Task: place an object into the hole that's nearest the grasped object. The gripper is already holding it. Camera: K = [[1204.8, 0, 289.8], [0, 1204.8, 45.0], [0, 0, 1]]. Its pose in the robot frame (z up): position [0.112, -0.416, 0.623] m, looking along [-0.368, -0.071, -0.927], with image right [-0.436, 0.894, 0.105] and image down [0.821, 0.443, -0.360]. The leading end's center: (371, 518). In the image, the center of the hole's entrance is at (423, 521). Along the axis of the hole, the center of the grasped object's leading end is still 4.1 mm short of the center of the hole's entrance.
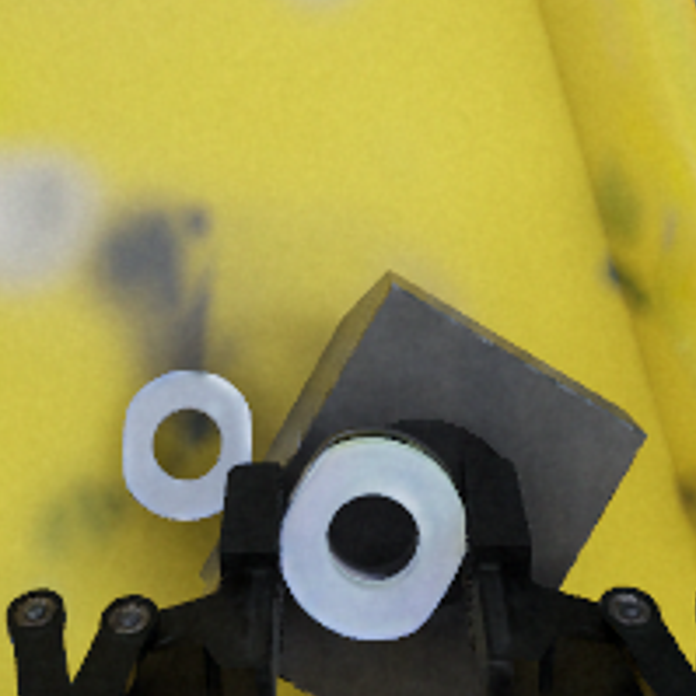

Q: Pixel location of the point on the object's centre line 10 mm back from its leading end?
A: (373, 543)
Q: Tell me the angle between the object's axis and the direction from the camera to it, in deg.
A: 18.7 degrees
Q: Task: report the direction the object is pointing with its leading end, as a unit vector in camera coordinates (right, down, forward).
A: [0.04, 0.05, 1.00]
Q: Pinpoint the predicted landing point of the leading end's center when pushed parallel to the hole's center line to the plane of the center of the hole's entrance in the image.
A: (370, 509)
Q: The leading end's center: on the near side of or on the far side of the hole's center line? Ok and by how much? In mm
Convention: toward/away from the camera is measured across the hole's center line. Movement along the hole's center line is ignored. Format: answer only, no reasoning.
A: near side, 2 mm
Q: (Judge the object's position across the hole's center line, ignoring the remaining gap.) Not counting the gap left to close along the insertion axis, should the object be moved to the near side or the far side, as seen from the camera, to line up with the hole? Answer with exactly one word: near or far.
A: far
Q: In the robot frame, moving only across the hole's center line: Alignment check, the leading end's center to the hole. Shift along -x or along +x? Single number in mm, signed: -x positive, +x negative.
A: 2
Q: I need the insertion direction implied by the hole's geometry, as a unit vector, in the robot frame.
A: [-0.34, 0.00, -0.94]
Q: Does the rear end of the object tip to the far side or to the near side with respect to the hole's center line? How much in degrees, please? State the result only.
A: far side, 0.6 degrees
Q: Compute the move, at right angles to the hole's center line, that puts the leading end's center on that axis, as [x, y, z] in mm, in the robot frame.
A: [-2.0, 7.9, 0.7]
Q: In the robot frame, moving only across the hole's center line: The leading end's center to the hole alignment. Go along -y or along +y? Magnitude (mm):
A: +y, 8 mm
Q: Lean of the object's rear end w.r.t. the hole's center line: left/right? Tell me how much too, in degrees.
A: right, 0.7 degrees
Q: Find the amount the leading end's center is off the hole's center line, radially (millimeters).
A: 8 mm
